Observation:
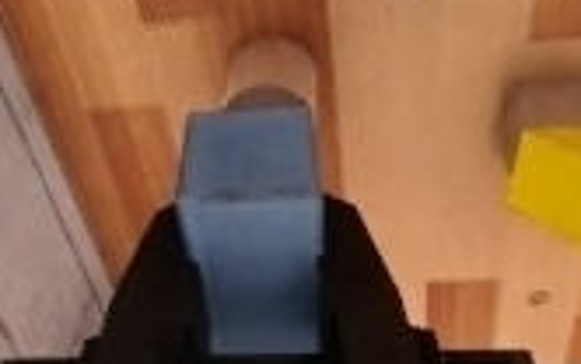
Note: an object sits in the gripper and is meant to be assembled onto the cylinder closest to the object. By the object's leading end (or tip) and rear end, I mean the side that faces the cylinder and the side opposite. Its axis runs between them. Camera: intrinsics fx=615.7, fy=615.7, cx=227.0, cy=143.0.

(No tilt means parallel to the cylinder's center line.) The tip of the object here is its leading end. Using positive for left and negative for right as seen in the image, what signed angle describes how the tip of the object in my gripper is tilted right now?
4.6°

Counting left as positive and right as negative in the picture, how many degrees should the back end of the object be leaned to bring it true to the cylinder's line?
4.6°

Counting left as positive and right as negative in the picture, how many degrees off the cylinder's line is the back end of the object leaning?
-4.6°
